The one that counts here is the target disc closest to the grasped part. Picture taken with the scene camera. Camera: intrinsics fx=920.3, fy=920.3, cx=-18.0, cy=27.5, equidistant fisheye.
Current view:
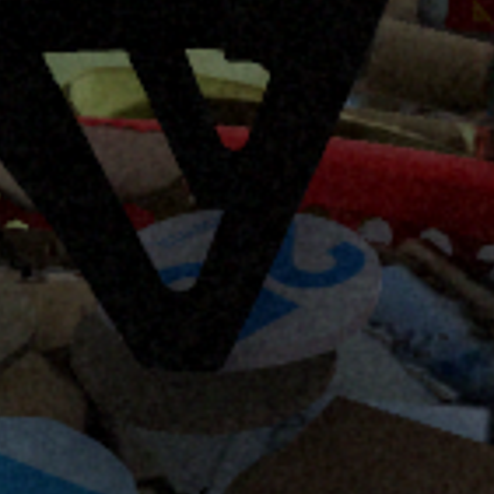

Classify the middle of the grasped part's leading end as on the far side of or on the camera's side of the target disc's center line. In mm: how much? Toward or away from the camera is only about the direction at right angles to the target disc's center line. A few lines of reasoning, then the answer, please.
Bottom at [236, 287], target disc at [205, 337]
Gap along the axis ≈ 12.6 mm
Pushed straight on, it lands at [237, 340]
Its miss has a component of 3.9 px towards the camera
Scale that way ≈ 2.62 px/mm
Offset = 3.9 / 2.62 = 1.5 mm
Final answer: Camera's side, 1.5 mm

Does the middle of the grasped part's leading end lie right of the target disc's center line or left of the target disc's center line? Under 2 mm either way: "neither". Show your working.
Bottom at [236, 287], target disc at [205, 337]
Gap along the axis ≈ 12.6 mm
Pushed straight on, it lands at [237, 340]
Its miss has a component of 32.0 px right
Scale that way ≈ 4.86 px/mm
Offset = 32.0 / 4.86 = 6.6 mm
Final answer: Right

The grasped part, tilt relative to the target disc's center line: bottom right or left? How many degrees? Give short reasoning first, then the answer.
Bottom at [236, 287]
10 mm back along its center line: [236, 242]
If it were straight, that would be at [235, 242]
The difference has a component of 0.9 px right
At about 5.13 px/mm, that's 0.9 / 5.13 = 0.2 mm
Its top leans asin(0.2 / 10) = 1° that way, so its bottom points left
Final answer: Left, 1°
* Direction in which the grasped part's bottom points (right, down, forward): [0.11, 0.97, 0.22]
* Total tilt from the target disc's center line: 1°
